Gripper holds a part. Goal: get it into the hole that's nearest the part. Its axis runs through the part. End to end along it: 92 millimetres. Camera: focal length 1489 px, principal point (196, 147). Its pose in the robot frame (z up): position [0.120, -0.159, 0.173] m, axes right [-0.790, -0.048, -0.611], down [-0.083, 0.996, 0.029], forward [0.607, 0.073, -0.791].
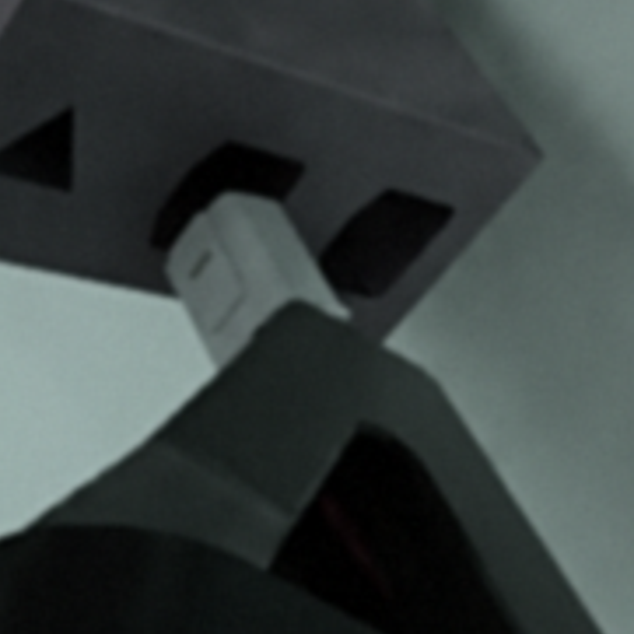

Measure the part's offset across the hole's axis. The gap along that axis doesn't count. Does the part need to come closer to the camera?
Yes.
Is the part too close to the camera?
No.
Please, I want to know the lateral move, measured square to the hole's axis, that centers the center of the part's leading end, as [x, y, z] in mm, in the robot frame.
[-1.4, -1.7, 0.0]
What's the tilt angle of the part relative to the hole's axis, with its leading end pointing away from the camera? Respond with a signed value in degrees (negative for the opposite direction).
-3
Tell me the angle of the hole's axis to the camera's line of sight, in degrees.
49
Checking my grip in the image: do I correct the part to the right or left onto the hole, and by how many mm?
Right, 2 mm
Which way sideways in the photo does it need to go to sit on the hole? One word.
right
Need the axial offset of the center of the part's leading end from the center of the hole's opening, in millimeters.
2
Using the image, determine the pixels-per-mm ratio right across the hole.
10.9
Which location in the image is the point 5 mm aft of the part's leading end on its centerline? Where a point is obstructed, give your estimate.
(240, 277)
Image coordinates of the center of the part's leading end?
(218, 237)
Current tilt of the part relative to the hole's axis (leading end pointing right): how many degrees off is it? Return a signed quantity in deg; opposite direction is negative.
-3
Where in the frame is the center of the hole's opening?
(223, 204)
